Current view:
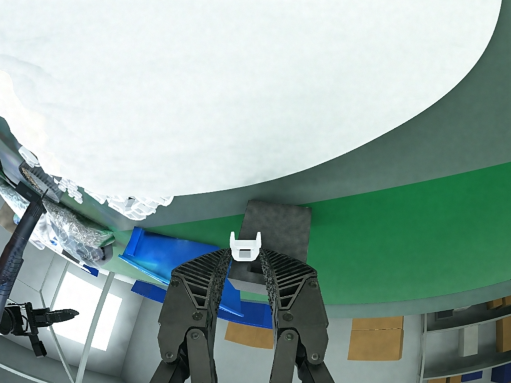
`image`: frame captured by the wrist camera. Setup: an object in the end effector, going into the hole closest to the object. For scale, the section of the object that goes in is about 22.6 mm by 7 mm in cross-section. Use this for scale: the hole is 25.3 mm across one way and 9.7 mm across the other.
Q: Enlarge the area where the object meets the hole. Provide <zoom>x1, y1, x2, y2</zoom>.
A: <zoom>190, 190, 310, 310</zoom>
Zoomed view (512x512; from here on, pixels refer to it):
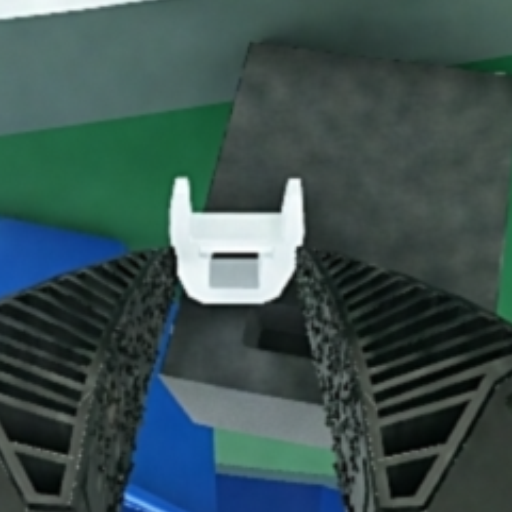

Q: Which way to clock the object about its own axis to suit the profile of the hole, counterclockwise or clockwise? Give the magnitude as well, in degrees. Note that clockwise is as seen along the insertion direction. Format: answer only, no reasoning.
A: 15 degrees clockwise

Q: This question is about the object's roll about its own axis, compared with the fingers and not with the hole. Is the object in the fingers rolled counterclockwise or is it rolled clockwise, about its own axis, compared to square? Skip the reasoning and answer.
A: counterclockwise

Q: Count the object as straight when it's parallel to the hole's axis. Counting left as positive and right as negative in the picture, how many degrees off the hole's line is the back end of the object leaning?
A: -12°

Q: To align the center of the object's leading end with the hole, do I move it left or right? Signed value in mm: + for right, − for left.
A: 12

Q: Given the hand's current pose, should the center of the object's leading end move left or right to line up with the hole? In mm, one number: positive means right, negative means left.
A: 12

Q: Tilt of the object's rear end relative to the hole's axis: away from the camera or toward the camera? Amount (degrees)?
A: 10 degrees away

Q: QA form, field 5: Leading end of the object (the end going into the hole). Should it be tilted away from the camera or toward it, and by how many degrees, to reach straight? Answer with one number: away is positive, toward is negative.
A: 10°

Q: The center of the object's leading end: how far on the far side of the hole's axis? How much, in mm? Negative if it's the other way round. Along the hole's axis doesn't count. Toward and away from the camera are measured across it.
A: 12

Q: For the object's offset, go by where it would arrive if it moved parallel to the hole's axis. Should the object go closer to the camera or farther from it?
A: Closer
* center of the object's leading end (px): (232, 290)
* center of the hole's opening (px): (312, 333)
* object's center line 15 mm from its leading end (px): (235, 244)
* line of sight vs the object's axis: 33 degrees
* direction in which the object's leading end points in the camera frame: [-0.07, 0.76, 0.64]
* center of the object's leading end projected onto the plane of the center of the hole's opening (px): (234, 293)
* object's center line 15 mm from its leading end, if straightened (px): (222, 260)
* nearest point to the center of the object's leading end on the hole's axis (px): (311, 330)
